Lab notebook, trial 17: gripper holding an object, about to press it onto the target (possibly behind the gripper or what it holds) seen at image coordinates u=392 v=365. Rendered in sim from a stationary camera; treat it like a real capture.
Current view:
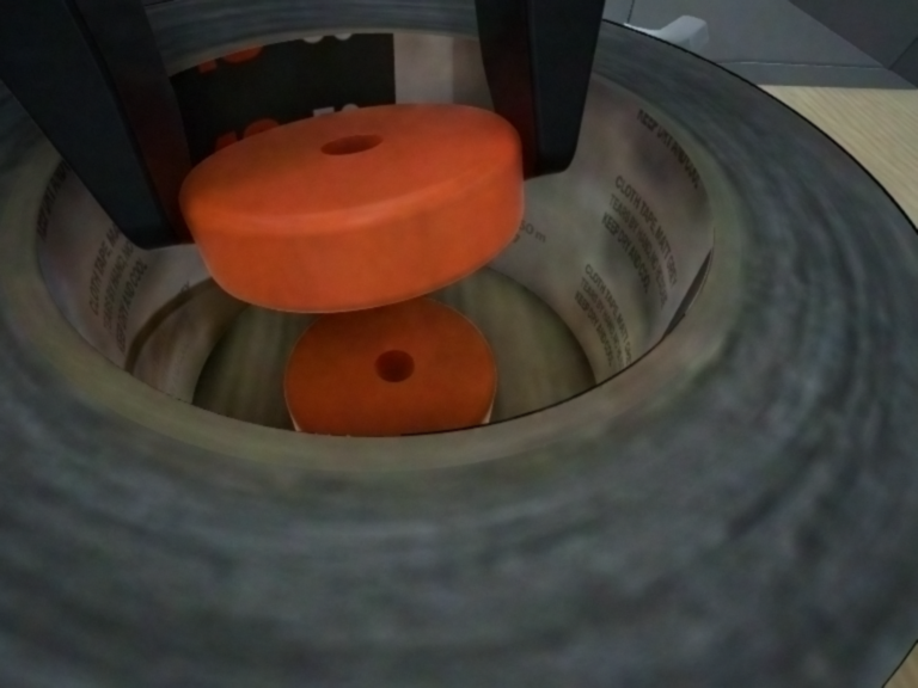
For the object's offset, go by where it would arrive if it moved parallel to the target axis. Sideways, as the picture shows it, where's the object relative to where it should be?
Too far left
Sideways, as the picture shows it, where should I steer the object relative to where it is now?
Further right
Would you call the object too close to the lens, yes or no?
Yes
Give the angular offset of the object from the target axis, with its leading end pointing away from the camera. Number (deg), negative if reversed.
-14.0
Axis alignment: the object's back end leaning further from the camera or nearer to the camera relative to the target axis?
Further
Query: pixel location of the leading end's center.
(370, 230)
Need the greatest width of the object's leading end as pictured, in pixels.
315 px
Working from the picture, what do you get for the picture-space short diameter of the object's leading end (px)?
134 px
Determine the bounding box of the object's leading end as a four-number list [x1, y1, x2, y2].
[213, 173, 523, 319]
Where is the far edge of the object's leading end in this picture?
(372, 177)
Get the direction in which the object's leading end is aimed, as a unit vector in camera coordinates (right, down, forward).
[0.11, 0.78, 0.61]
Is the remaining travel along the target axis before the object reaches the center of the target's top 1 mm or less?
No
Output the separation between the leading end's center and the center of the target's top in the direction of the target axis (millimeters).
32.5 mm
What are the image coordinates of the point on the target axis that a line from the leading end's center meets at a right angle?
(384, 210)
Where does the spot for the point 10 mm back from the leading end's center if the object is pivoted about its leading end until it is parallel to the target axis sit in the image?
(364, 154)
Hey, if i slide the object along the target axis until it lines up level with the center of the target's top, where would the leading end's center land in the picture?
(382, 383)
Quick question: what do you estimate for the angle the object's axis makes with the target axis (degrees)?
16.2 degrees
